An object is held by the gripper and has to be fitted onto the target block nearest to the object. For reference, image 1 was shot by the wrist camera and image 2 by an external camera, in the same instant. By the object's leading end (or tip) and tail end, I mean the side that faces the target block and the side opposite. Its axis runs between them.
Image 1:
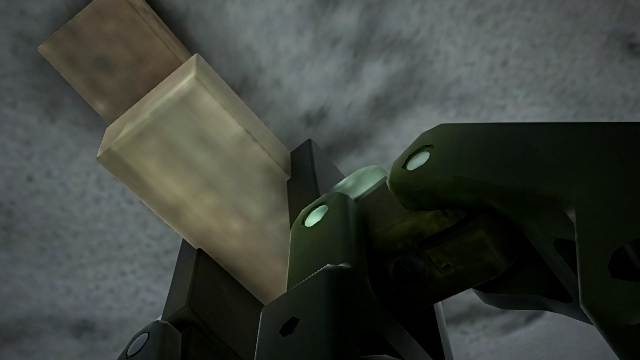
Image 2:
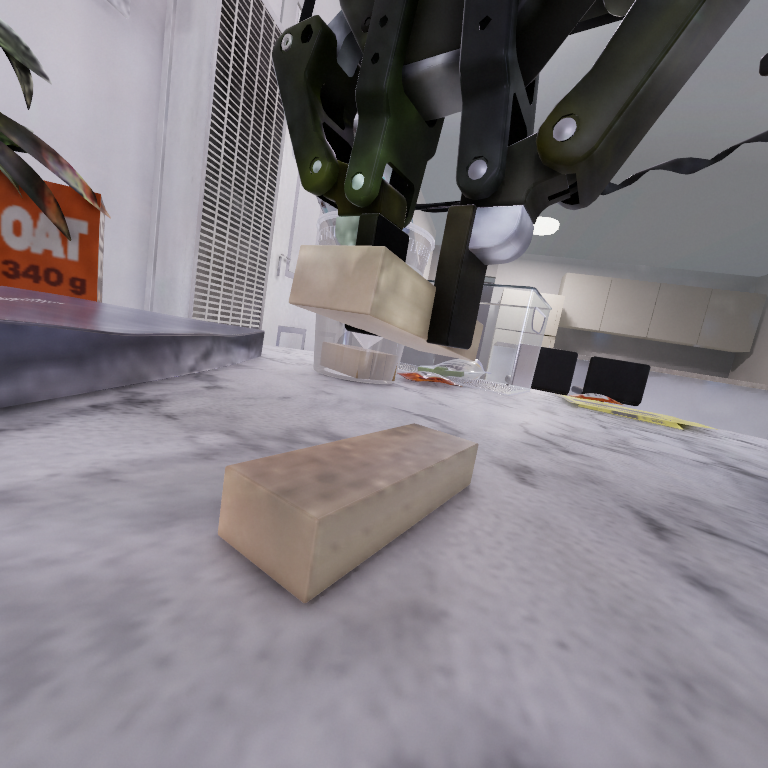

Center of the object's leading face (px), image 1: [270, 209]
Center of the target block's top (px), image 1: [180, 133]
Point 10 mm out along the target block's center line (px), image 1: [175, 147]
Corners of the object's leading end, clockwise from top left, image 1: [105, 128], [197, 51], [407, 277], [327, 332]
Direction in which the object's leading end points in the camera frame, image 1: [-0.13, -0.47, 0.87]
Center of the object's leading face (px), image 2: [402, 339]
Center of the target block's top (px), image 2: [385, 451]
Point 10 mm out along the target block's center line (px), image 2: [392, 414]
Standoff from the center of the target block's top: 29.5 mm
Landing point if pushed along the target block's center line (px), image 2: [387, 427]
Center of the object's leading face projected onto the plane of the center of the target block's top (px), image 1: [269, 160]
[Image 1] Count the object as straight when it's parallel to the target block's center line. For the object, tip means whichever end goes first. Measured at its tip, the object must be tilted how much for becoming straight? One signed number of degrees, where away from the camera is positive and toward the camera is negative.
+4°
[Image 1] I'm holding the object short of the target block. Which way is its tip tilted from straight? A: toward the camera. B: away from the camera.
A
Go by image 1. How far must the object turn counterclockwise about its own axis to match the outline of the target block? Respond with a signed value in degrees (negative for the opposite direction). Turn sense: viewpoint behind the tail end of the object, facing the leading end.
-1
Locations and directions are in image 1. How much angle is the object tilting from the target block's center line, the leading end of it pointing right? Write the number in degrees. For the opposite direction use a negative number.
-4
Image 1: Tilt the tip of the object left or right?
Right
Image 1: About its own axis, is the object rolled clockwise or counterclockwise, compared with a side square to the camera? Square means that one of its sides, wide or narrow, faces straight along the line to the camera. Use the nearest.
Counterclockwise
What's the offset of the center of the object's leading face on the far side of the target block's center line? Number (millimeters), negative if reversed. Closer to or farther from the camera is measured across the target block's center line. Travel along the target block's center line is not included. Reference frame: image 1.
3.8
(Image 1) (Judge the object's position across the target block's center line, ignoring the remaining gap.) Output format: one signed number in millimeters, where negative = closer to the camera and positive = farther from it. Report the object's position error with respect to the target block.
3.8
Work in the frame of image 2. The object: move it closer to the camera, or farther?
Closer
